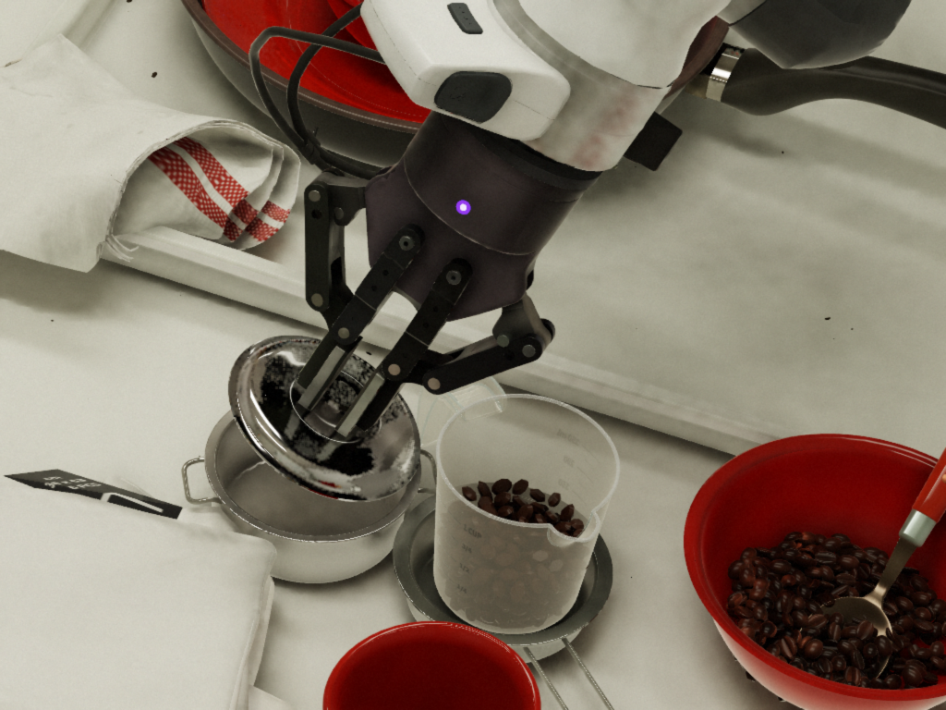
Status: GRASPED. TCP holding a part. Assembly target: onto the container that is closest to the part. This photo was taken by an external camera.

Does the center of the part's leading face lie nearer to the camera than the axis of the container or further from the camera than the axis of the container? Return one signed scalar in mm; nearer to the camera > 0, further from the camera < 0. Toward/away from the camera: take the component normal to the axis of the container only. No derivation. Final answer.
-9
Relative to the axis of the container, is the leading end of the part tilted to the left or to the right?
Left
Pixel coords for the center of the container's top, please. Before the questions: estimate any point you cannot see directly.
(313, 462)
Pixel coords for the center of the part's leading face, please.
(324, 418)
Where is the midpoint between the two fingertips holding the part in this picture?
(327, 412)
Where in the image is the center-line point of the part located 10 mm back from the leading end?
(333, 404)
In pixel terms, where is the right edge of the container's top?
(422, 475)
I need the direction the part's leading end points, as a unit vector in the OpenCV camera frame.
[-0.45, 0.64, 0.63]
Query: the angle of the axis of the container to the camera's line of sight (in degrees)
45
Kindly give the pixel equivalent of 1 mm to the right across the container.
2.2
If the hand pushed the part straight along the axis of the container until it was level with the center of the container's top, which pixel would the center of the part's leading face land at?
(320, 450)
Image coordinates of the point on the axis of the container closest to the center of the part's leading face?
(317, 430)
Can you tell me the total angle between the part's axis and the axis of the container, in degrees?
20
